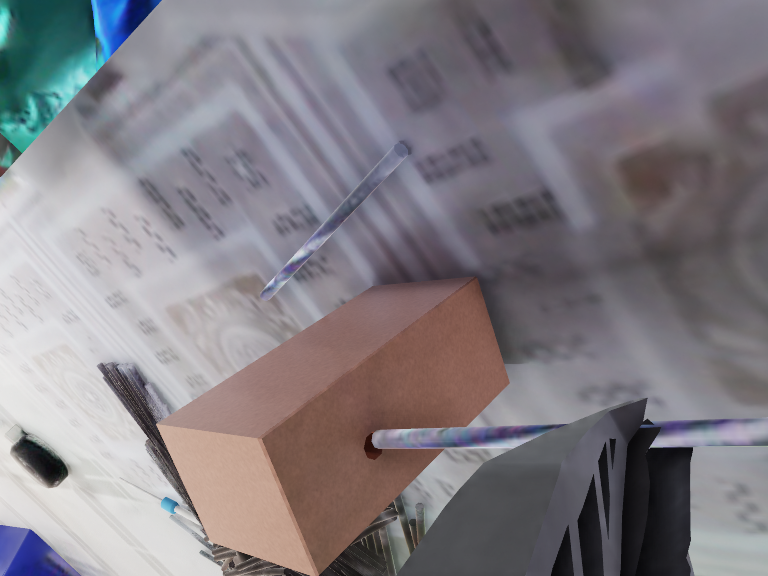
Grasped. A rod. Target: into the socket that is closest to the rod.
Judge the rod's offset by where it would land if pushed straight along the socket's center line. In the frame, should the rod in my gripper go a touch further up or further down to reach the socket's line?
down
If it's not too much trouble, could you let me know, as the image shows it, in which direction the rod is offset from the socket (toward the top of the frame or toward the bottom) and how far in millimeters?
Toward the top of the frame, 1.7 mm
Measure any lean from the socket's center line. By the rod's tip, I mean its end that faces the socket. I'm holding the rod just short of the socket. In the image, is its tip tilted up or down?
Down
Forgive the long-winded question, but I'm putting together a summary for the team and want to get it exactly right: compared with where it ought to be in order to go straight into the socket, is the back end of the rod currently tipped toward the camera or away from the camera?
Toward
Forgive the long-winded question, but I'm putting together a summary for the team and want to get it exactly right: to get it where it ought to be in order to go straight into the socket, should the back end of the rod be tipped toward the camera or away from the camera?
Away
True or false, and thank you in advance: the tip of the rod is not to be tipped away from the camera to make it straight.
True
